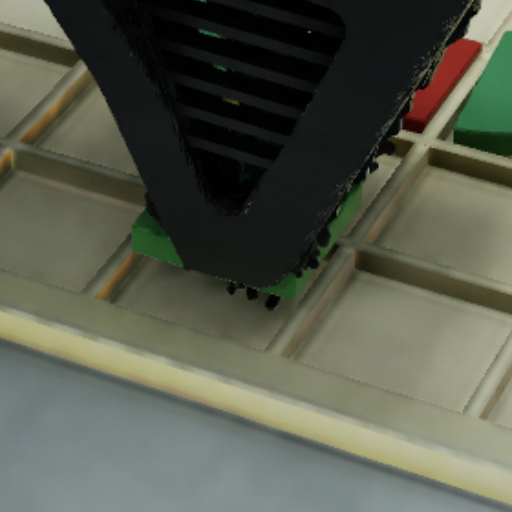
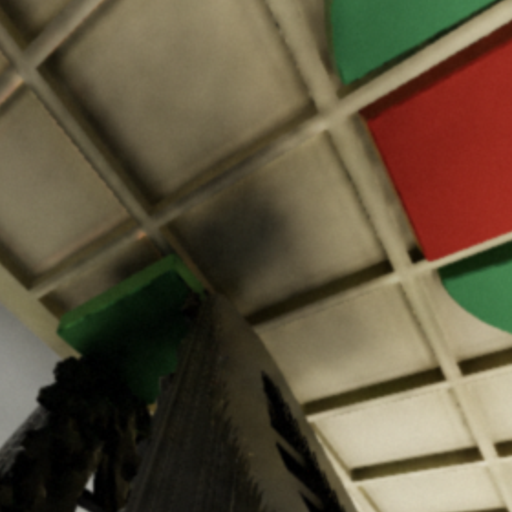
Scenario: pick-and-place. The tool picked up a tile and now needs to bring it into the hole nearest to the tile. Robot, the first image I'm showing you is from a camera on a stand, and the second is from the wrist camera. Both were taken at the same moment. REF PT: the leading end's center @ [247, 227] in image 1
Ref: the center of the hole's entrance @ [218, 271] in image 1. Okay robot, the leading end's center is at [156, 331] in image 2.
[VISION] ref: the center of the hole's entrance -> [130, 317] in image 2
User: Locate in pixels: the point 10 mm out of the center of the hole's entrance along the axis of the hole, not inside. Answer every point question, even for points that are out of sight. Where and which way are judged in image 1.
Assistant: [219, 216]
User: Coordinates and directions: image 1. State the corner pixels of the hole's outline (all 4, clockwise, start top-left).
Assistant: [177, 197], [343, 245], [264, 351], [91, 298]
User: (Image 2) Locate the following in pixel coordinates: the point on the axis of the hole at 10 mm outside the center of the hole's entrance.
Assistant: [122, 354]
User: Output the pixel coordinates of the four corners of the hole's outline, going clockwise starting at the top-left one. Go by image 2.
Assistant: [35, 298], [146, 234], [228, 337], [118, 378]
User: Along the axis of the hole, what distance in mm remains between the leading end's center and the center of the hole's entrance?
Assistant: 5 mm
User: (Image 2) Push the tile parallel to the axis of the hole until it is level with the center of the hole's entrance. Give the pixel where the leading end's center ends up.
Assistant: [158, 313]
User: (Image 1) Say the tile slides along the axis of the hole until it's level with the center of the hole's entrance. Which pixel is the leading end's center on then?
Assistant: [247, 254]
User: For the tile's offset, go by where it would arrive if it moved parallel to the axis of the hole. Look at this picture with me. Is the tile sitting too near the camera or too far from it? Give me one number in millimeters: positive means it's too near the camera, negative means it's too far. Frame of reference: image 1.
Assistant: -4 mm
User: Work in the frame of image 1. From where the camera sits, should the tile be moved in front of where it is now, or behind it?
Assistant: in front
